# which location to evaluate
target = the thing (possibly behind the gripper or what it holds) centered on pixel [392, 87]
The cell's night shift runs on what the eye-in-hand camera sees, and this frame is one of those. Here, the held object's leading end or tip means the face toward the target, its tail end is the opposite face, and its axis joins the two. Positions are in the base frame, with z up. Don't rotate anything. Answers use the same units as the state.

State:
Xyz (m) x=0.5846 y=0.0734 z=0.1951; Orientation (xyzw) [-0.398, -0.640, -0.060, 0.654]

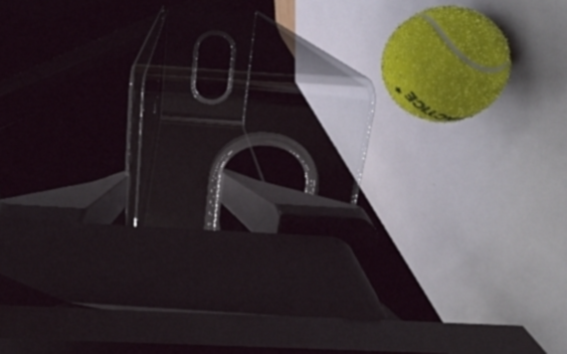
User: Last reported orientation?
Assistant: [-0.398, -0.640, -0.060, 0.654]
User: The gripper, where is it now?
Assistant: x=0.5846 y=0.0734 z=0.1951
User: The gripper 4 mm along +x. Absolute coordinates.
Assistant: x=0.5886 y=0.0734 z=0.1951
